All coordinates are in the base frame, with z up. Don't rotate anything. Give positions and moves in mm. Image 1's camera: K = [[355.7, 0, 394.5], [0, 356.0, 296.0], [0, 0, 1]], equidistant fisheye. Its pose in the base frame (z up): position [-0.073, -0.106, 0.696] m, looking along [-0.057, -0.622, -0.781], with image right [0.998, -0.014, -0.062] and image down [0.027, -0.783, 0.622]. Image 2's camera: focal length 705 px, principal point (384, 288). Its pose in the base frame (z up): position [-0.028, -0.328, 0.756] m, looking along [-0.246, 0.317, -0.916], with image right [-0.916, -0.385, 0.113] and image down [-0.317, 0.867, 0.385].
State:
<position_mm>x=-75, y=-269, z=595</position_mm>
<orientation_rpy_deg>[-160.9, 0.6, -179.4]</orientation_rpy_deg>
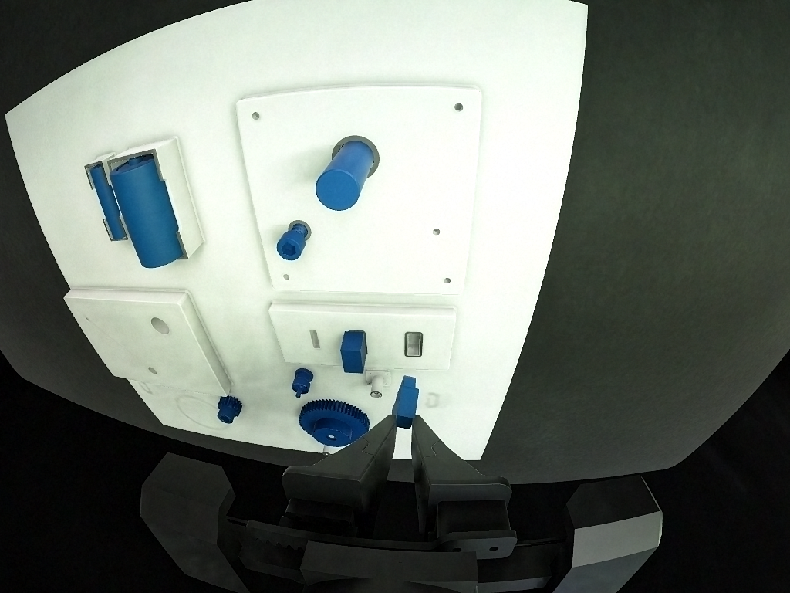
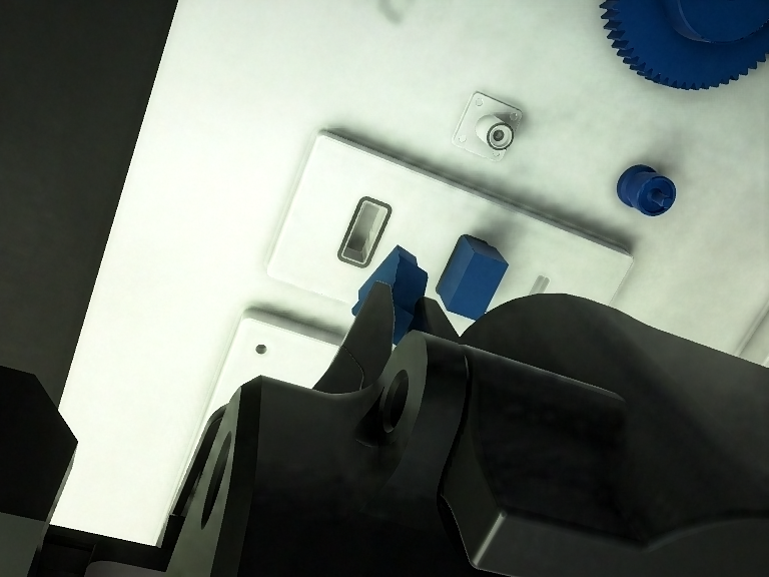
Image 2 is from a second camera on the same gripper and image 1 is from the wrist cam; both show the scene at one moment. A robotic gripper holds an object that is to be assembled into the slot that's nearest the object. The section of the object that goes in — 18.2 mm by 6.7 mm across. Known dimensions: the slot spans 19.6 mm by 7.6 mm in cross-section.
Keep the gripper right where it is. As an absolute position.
x=-75, y=-269, z=595
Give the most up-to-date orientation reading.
[-160.9, 0.6, -179.4]
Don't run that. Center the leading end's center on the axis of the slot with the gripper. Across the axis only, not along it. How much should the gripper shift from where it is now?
x=4, y=0, z=0
